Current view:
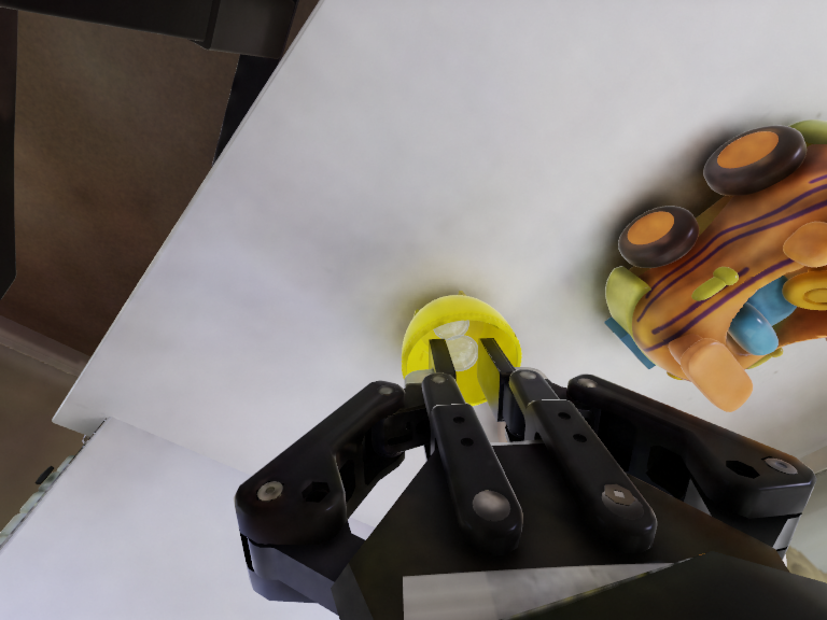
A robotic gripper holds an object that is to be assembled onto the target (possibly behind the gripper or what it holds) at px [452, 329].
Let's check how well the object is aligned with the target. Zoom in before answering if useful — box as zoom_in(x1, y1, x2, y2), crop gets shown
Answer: zoom_in(410, 290, 520, 400)
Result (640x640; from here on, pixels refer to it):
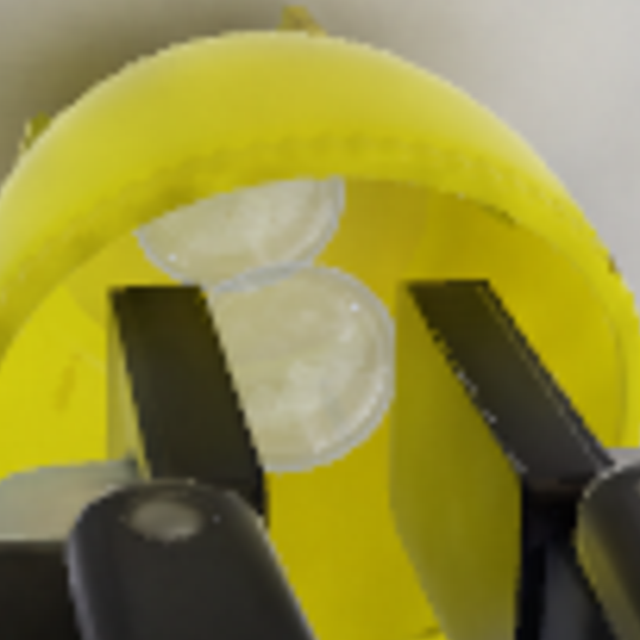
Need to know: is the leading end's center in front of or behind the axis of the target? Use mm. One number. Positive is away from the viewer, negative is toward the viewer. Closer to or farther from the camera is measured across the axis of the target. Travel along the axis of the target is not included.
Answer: -2
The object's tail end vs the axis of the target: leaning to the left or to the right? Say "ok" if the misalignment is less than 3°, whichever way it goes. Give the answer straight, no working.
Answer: ok
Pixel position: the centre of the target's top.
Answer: (245, 231)
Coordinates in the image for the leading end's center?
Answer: (279, 350)
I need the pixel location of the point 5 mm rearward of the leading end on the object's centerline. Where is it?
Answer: (289, 387)
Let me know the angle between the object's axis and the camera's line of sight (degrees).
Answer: 38.7
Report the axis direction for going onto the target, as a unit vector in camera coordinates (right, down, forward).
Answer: [-0.07, -0.53, 0.84]
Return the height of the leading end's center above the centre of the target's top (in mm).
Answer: 20
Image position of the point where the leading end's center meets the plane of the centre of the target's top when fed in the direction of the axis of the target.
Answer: (242, 217)
